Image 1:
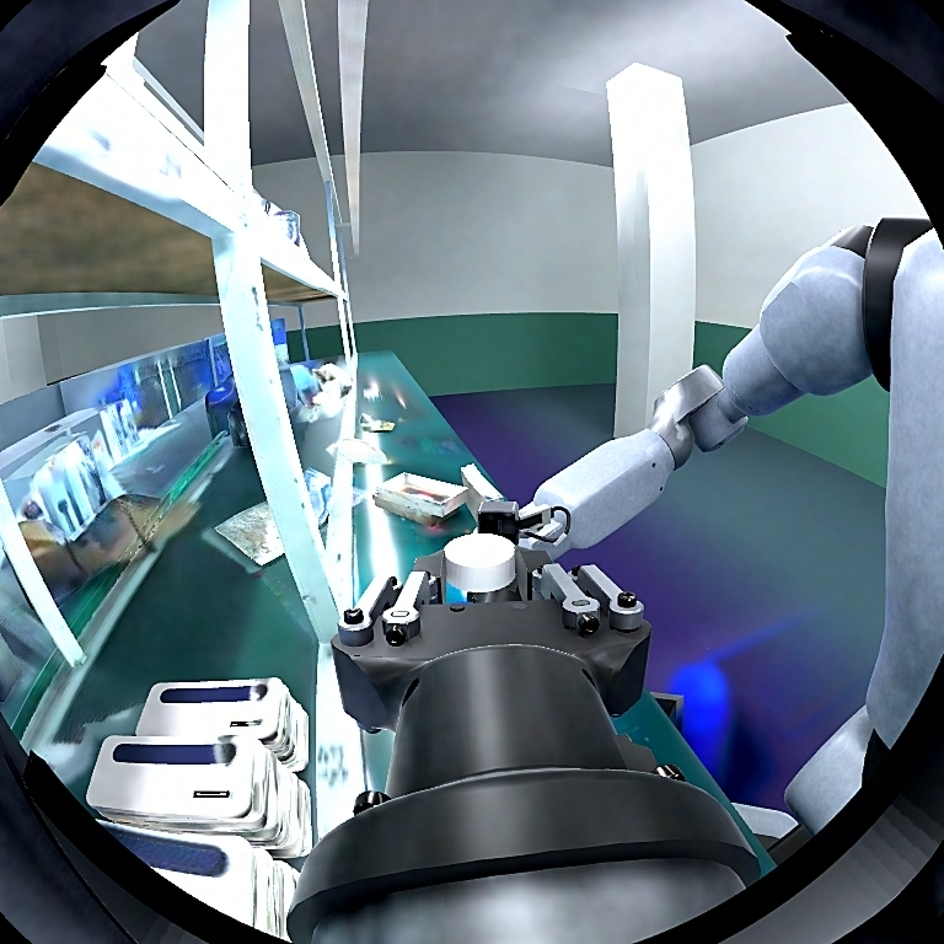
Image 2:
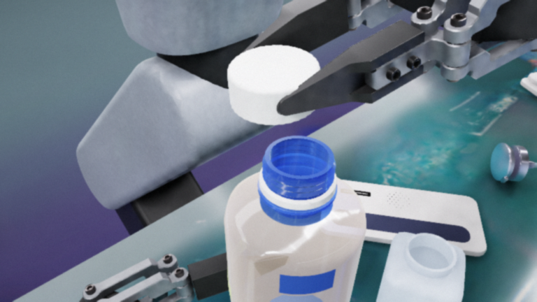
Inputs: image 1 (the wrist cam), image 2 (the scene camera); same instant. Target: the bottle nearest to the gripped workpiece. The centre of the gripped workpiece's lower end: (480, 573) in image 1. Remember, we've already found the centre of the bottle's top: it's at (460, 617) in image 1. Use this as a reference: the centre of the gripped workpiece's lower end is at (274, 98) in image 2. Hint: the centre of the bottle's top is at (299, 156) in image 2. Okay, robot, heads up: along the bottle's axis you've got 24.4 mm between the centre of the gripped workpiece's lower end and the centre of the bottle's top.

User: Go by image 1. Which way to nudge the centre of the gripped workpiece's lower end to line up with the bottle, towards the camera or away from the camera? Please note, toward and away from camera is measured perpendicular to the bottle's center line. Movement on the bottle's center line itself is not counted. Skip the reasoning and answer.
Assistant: Towards
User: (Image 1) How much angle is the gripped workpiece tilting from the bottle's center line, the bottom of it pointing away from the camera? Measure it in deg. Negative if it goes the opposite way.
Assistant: -4.7
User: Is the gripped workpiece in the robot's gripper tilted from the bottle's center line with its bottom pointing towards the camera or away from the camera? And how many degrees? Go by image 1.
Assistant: Towards, 4.7°
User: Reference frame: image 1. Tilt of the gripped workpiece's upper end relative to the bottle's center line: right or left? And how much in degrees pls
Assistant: Right, 0.4°
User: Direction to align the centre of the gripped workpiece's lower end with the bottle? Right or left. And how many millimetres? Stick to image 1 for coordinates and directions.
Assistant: Left, 11.9 mm
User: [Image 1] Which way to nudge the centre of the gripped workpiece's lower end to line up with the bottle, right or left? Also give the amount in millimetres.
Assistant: Left, 11.9 mm
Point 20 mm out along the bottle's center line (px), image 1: (458, 588)
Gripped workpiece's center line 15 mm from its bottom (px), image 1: (479, 548)
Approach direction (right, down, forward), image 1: [0.04, 0.93, 0.37]
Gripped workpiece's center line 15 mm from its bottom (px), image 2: (273, 66)
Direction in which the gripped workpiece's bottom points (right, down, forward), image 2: [0.05, 0.76, 0.64]
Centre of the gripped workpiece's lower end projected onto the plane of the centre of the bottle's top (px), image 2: (273, 145)
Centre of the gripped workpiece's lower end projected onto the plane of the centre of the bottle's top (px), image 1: (481, 609)
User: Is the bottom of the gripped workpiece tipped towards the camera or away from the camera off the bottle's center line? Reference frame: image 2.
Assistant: Away
